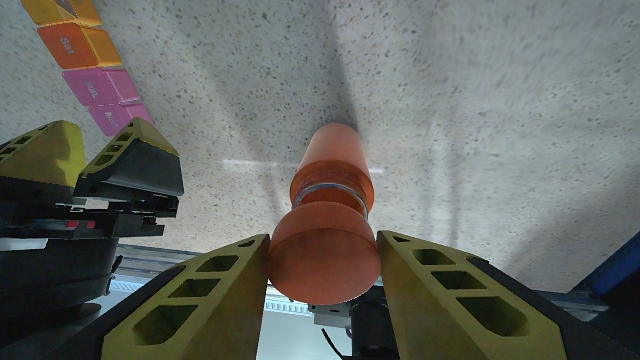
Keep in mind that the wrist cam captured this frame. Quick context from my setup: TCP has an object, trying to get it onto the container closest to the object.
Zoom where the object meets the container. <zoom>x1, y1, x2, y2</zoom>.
<zoom>240, 150, 400, 310</zoom>
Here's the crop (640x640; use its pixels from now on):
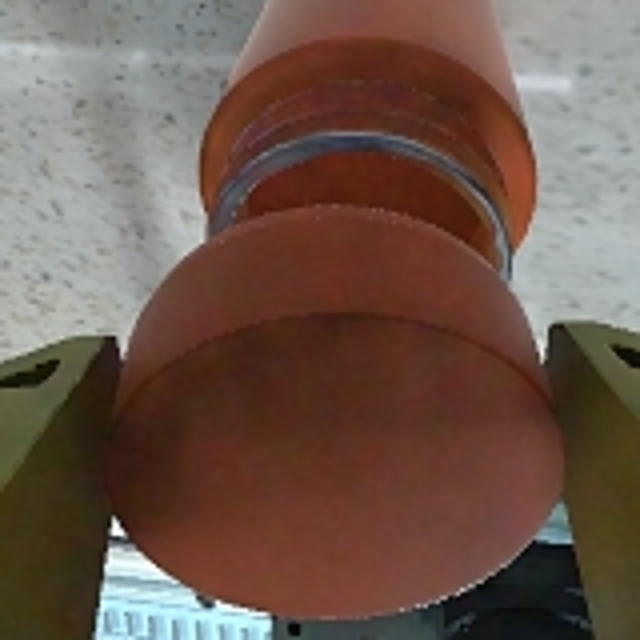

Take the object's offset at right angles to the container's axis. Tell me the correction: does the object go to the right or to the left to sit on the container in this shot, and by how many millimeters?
To the right, 2 millimeters

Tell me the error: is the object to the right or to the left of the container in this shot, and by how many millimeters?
To the left, 2 millimeters

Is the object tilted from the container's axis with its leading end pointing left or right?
Left

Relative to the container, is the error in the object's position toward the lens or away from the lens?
Away from the lens

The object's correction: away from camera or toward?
Toward the camera.

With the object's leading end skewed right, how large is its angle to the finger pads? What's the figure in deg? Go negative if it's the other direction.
-0.6
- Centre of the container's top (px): [356, 268]
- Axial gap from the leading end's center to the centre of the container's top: 0.009 m
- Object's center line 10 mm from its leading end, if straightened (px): [322, 428]
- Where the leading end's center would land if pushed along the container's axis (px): [337, 313]
